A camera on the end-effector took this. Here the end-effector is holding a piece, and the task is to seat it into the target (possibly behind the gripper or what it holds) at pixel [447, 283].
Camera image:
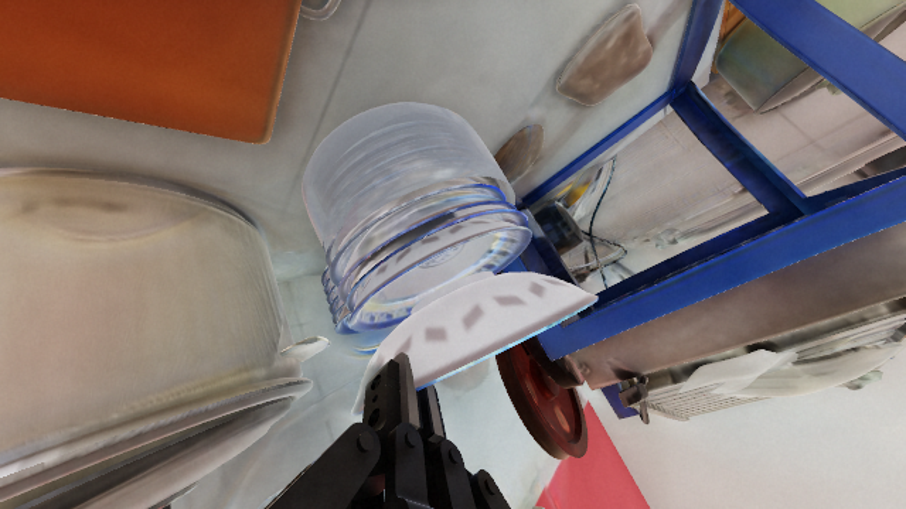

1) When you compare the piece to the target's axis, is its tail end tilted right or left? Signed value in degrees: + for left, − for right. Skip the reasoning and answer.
1.0

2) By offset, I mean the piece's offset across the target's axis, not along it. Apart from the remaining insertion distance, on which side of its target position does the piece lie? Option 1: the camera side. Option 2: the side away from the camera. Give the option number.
1

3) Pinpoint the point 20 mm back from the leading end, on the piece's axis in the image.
(463, 317)

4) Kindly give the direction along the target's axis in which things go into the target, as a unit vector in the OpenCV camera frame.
[-0.44, -0.84, 0.31]

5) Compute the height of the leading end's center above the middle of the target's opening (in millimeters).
16.0 mm

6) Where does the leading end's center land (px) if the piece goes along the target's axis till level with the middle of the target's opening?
(444, 275)

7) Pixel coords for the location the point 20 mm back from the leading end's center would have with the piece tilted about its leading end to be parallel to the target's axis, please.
(464, 316)
